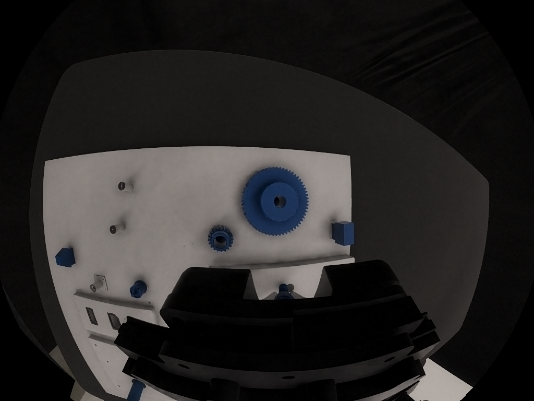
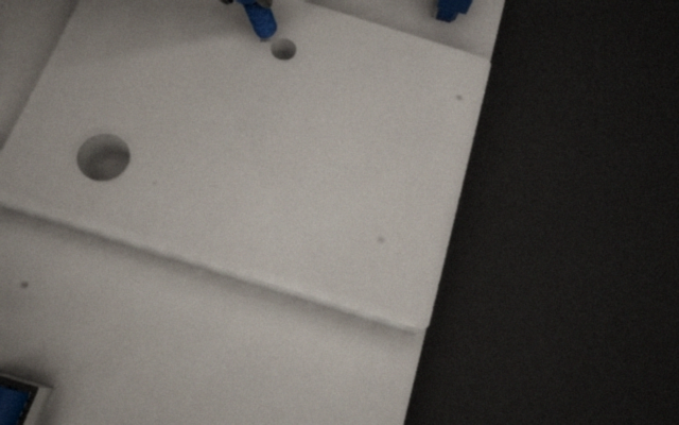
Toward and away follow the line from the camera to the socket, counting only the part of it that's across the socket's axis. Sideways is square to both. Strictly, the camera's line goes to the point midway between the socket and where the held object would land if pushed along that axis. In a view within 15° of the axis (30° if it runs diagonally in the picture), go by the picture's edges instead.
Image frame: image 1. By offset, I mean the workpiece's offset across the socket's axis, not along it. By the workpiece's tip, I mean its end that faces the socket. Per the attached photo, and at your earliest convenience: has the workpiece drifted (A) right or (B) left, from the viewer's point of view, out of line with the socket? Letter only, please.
B

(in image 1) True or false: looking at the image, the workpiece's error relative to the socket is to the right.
False

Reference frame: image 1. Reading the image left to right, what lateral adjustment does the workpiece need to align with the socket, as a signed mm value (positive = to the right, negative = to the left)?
+4.5 mm

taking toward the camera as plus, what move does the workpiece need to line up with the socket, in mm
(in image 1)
-7.2 mm

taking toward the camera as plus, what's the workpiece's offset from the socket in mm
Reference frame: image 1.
+7.2 mm

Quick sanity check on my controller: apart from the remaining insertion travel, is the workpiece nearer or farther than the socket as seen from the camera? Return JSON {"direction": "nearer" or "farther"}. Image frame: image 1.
{"direction": "nearer"}

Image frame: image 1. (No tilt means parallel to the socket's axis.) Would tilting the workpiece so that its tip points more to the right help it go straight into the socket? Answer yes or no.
no

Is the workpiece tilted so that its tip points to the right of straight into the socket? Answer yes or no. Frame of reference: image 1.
yes

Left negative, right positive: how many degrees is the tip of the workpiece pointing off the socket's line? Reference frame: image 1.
13°
